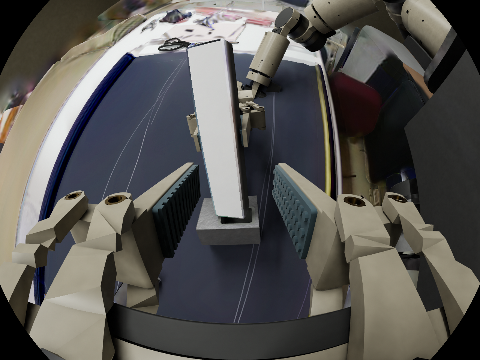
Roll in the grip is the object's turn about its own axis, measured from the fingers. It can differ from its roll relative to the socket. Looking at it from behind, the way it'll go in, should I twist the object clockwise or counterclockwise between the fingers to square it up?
counterclockwise
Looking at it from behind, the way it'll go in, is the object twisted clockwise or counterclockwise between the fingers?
clockwise
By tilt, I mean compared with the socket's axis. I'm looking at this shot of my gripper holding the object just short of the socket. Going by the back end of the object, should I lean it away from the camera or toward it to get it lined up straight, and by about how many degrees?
Toward the camera, 5°
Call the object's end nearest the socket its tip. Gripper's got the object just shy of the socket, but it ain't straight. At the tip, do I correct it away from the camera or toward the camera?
Away
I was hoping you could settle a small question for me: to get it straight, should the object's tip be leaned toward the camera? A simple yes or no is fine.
No
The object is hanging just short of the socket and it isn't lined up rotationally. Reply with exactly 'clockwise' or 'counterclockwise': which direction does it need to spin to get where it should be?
counterclockwise
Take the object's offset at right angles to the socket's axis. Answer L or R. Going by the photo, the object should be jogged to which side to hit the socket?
R
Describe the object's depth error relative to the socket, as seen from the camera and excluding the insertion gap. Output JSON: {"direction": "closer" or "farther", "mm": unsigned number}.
{"direction": "farther", "mm": 4.3}
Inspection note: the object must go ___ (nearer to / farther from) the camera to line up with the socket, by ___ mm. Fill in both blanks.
Nearer to, 4.3 mm
